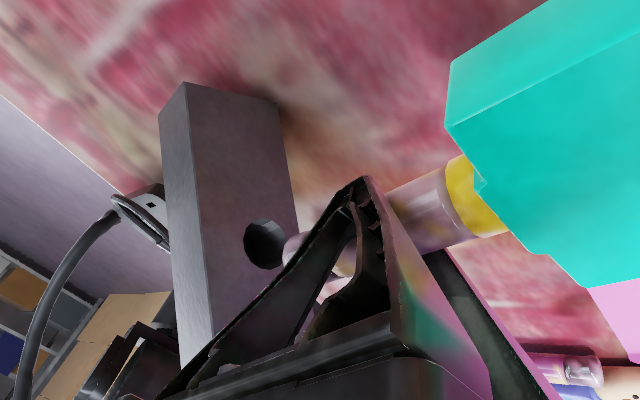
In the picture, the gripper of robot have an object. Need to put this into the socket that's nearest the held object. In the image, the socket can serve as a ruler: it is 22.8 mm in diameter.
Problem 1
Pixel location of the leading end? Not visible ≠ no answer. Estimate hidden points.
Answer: (302, 262)
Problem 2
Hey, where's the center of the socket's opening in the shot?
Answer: (266, 243)
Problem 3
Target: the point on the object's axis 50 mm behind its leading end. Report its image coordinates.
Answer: (412, 219)
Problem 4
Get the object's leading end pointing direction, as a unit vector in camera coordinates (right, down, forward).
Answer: [-0.66, 0.35, 0.66]
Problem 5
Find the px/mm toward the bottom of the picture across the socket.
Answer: 2.3
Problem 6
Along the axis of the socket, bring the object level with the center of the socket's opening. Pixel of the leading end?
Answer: (264, 273)
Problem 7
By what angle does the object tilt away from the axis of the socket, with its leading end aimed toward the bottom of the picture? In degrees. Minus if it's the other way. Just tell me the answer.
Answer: 3
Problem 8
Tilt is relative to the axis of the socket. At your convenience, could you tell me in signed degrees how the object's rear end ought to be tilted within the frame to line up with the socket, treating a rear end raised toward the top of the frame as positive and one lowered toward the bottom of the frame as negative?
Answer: -3°
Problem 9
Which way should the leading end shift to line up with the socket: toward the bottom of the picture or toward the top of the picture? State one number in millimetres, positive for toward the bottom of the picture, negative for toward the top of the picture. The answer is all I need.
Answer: -11.9
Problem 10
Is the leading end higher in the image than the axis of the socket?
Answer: no
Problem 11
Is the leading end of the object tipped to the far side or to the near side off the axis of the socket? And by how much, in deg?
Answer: near side, 3°
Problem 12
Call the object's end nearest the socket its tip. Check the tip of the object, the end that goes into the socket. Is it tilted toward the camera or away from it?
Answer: Toward the camera
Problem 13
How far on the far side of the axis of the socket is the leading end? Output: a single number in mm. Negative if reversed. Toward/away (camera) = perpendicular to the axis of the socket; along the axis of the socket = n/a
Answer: -5.5
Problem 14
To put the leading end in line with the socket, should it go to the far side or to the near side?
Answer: far side
